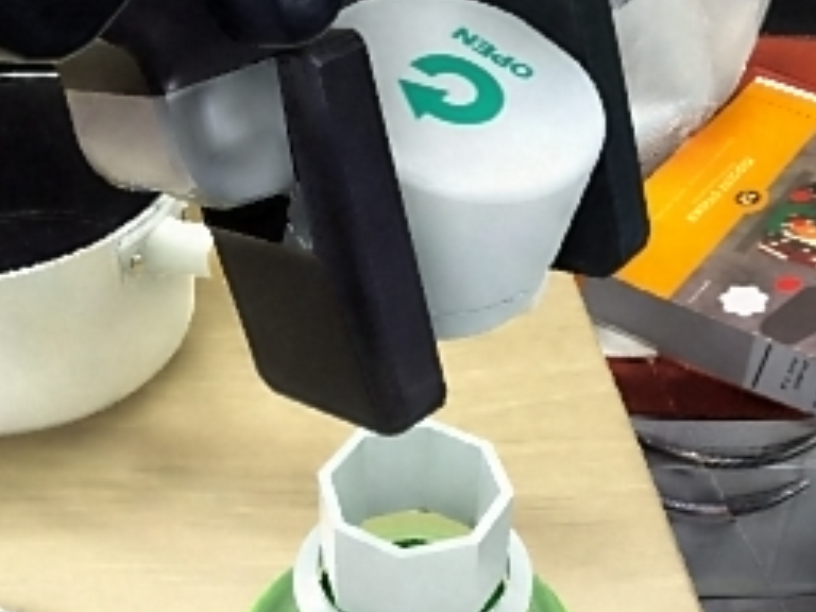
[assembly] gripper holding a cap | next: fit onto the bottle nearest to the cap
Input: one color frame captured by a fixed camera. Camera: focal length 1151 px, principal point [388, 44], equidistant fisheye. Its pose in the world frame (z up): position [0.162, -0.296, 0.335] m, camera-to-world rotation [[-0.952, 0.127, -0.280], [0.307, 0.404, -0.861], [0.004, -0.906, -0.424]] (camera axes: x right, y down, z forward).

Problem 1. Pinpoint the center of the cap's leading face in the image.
[412, 229]
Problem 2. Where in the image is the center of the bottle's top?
[414, 483]
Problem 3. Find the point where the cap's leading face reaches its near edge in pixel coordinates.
[402, 339]
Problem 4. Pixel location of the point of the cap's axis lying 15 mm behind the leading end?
[446, 126]
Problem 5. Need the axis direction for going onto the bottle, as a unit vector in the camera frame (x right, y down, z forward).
[0.00, 0.91, 0.42]
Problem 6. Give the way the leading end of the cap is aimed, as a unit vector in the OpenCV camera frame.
[-0.21, 0.77, 0.60]
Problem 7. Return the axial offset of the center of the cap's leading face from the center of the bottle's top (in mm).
39 mm
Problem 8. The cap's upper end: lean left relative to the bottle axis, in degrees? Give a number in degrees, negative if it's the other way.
-12
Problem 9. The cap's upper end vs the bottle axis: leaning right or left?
right
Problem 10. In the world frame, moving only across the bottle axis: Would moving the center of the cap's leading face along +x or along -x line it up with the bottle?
-x
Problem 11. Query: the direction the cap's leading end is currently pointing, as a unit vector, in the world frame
[0.13, -0.27, -0.95]
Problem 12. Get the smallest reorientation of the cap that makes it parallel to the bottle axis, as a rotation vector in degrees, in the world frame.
[16, 8, 0]
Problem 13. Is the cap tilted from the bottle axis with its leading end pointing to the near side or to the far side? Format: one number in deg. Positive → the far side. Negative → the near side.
12
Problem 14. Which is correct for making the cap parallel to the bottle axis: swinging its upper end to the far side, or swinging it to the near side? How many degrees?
far side, 12°
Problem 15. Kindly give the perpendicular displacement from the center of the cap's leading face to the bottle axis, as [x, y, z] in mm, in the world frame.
[-0.8, 0.4, 0.0]
